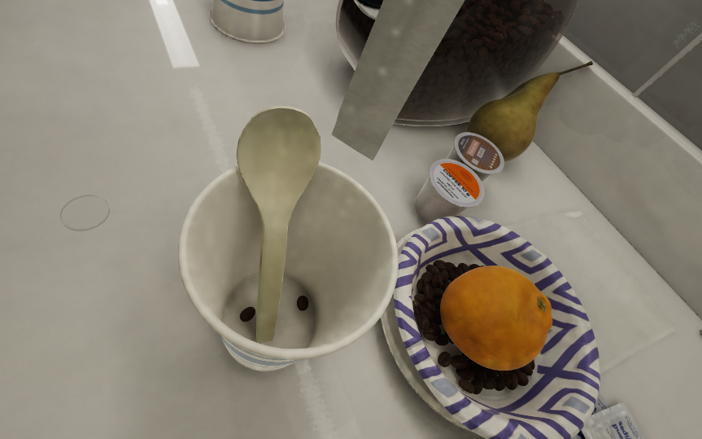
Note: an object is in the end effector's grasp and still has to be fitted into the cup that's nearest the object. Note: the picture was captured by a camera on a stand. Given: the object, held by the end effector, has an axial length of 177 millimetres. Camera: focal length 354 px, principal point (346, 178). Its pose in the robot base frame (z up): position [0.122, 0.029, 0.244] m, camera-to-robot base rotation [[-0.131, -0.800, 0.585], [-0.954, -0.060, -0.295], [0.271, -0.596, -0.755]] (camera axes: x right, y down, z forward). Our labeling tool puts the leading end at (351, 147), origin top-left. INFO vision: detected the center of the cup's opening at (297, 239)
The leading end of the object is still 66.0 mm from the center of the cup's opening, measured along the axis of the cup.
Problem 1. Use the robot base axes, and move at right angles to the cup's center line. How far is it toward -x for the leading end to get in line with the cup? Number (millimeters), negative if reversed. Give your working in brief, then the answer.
Move to the right ≈ -5.4 mm, along [-0.39, -0.92, 0.00]
Move further from the camera ≈ 6.3 mm, along [0.92, -0.39, 0.00]
x: -5.4 × -0.39 + 6.3 × 0.92 = 7.9 mm
Final answer: -7.9
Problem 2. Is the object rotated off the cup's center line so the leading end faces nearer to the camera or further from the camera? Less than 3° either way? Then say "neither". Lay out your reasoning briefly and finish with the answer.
If it were straight, the object would be seen about 46° from end-on
It's seen about 47° from end-on
Its back end leans 47 - 46 = 1° further from the camera, so its leading end points nearer to the camera
Final answer: neither
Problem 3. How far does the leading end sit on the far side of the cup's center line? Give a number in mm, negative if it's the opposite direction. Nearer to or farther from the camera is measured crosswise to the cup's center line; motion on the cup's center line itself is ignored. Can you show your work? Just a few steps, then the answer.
Leading end at (351, 147), cup at (297, 239)
Gap along the axis ≈ 66.0 mm
Pushed straight in, it lands at (305, 257)
Its miss has a component of 14.1 px nearer to the camera
Scale that way ≈ 2.24 px/mm
Offset = 14.1 / 2.24 = 6.3 mm
Final answer: -6.3
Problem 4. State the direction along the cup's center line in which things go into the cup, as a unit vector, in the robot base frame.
[0.00, 0.00, -1.00]
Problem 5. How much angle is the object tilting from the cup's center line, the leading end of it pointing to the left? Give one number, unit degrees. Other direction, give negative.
3
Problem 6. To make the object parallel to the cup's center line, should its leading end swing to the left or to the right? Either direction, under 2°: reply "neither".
Right
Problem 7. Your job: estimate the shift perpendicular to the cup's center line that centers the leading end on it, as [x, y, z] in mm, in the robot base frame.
[7.9, 2.6, 0.0]
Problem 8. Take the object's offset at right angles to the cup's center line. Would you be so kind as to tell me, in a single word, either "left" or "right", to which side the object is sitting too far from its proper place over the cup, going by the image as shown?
right
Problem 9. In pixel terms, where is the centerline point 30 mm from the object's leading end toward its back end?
(402, 46)
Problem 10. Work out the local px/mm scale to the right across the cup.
2.4
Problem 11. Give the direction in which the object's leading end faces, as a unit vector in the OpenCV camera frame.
[-0.32, 0.59, 0.74]
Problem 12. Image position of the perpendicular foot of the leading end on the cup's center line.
(338, 124)
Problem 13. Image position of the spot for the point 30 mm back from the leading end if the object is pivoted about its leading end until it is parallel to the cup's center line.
(395, 45)
